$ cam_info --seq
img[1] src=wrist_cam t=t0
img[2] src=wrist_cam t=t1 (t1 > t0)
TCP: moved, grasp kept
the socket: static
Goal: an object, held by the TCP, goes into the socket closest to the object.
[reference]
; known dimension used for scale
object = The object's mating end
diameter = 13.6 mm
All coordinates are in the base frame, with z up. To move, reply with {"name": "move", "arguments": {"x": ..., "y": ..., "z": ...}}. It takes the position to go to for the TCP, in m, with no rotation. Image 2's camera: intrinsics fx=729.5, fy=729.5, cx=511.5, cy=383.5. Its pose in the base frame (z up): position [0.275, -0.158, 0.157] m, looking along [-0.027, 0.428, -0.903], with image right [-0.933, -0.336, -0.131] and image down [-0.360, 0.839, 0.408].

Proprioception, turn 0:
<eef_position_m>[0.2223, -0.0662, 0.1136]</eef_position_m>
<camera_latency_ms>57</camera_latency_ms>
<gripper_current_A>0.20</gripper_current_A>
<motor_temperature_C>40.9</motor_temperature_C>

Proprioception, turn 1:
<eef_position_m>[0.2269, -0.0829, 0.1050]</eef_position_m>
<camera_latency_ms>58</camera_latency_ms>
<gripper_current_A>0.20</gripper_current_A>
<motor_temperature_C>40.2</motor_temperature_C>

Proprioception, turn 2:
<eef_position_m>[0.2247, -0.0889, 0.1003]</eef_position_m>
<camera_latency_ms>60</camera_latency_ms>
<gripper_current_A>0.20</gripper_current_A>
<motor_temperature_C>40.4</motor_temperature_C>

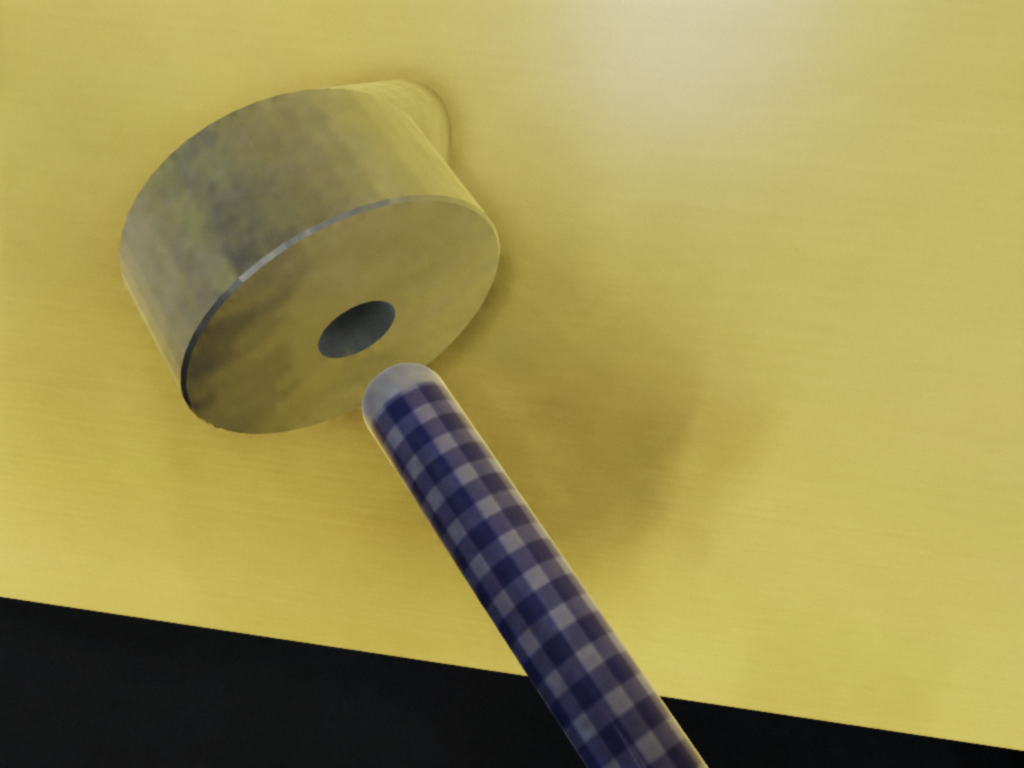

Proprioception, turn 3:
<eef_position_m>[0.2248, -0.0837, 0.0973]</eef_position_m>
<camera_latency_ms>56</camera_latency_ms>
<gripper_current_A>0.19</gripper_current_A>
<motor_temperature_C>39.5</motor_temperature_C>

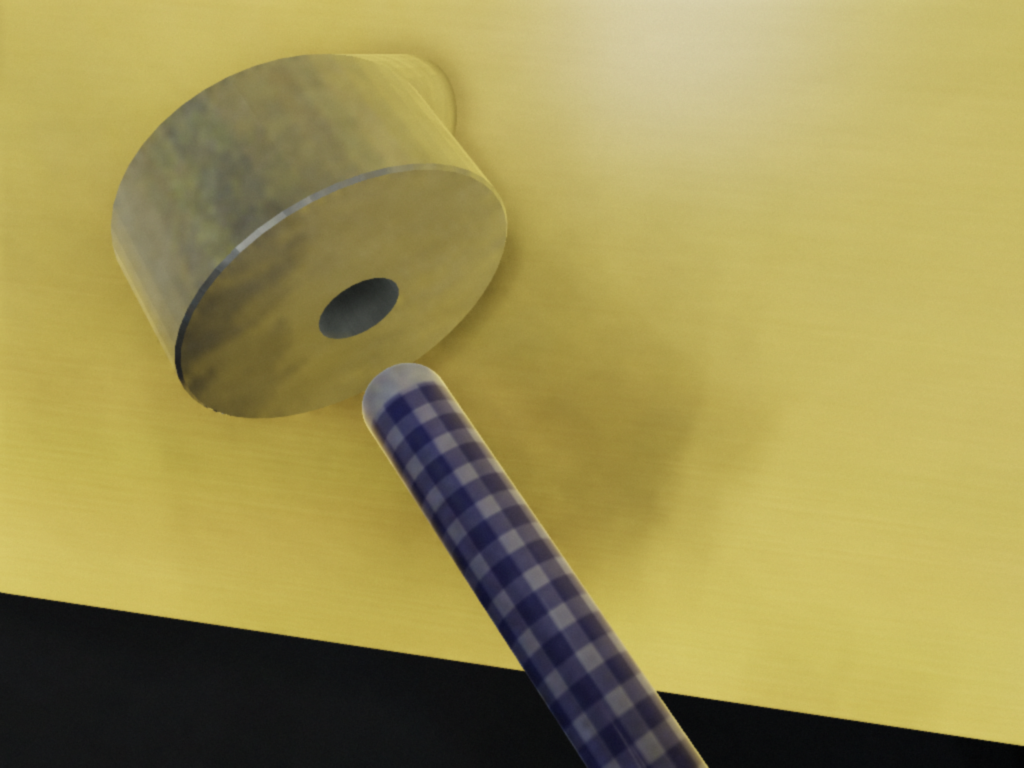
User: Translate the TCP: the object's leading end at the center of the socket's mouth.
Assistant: {"name": "move", "arguments": {"x": 0.2335, "y": -0.0903, "z": 0.0911}}
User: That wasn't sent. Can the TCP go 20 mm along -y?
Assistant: {"name": "move", "arguments": {"x": 0.2248, "y": -0.1037, "z": 0.0973}}
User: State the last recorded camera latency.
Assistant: 56 ms
